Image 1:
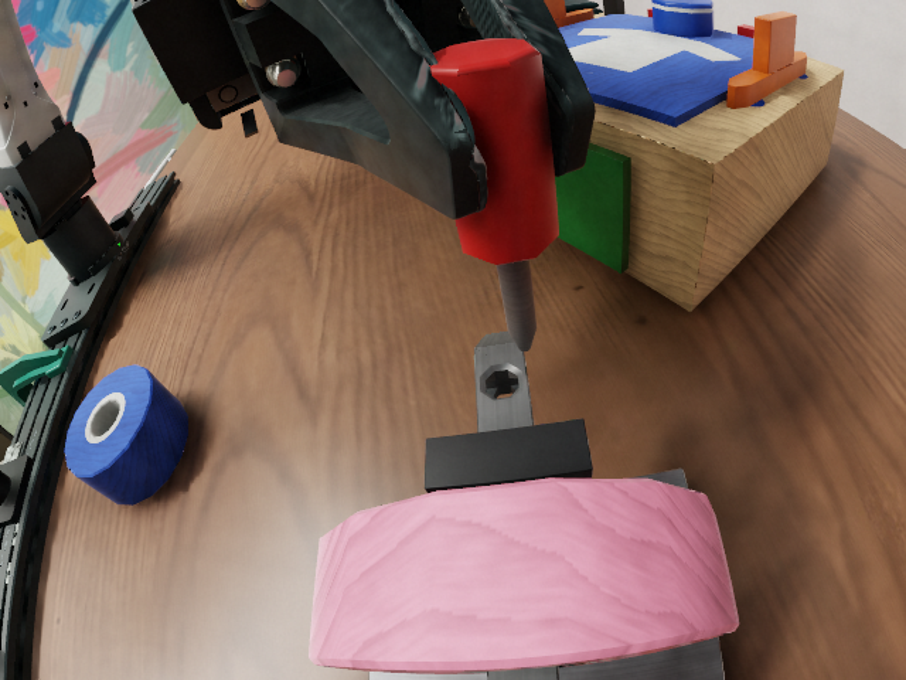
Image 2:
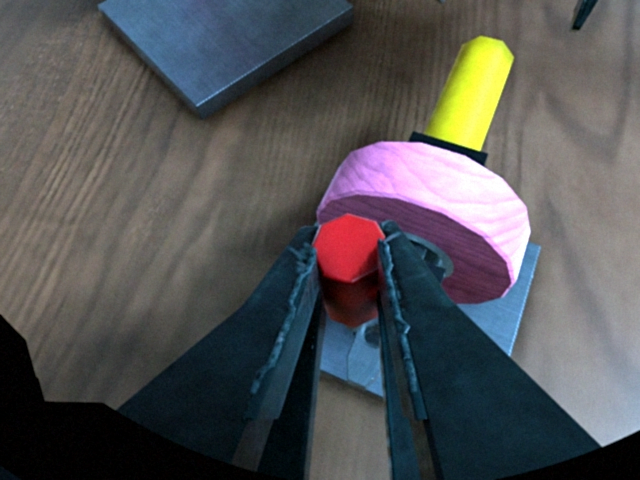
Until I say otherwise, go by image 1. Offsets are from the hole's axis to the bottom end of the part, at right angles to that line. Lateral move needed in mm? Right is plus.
-6 mm

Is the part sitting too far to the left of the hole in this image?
No

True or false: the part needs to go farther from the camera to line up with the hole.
False
